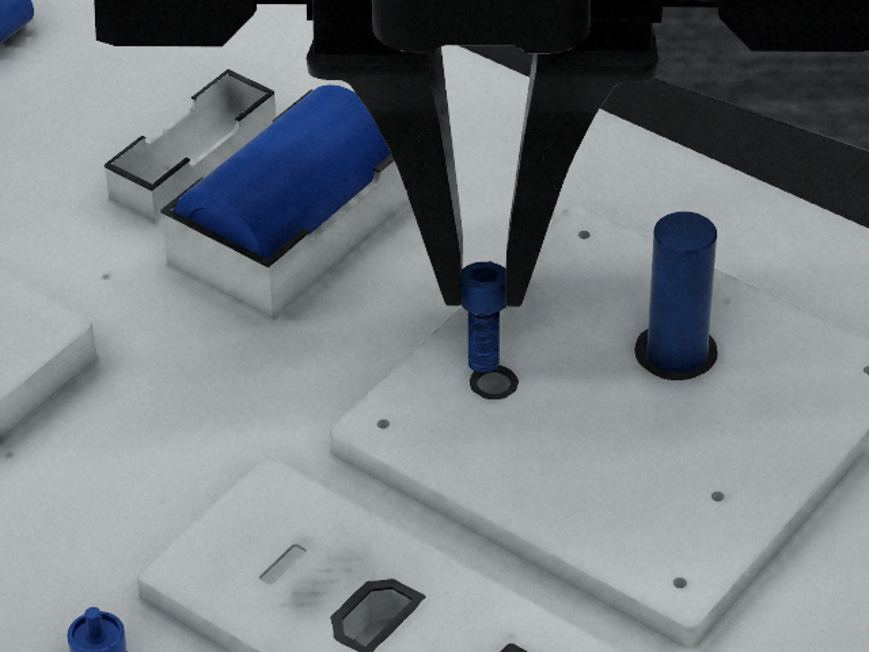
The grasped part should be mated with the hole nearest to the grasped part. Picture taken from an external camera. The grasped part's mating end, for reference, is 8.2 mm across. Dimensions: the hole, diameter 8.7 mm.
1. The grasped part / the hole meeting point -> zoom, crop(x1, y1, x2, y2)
crop(400, 250, 580, 430)
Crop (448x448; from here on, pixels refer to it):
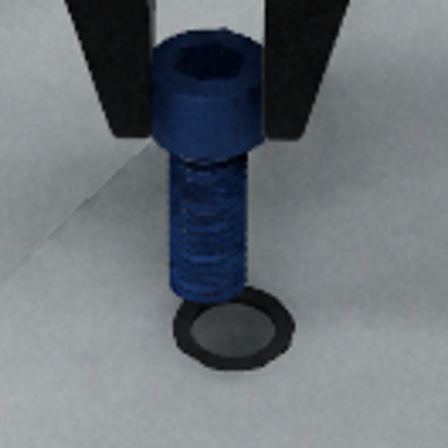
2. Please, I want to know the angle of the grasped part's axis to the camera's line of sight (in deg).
53.6°
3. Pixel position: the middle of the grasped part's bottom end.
(207, 285)
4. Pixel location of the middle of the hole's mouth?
(233, 327)
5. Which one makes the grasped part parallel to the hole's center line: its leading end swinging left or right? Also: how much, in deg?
right, 0.7°
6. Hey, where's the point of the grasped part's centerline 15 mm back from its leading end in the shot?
(209, 168)
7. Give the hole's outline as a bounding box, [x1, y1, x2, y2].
[191, 297, 275, 356]
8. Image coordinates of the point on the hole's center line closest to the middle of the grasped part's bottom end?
(233, 318)
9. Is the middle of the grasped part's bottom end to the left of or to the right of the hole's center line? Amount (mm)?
left, 2.7 mm
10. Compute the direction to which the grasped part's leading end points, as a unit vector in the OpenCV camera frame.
[0.00, 0.81, 0.58]
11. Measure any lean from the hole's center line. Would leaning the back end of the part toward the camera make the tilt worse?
No
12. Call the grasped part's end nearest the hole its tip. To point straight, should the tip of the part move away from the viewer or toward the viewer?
away
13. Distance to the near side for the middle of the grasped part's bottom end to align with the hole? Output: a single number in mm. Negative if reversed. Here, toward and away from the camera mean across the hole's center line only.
5.1
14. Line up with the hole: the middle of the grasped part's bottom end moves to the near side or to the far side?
near side
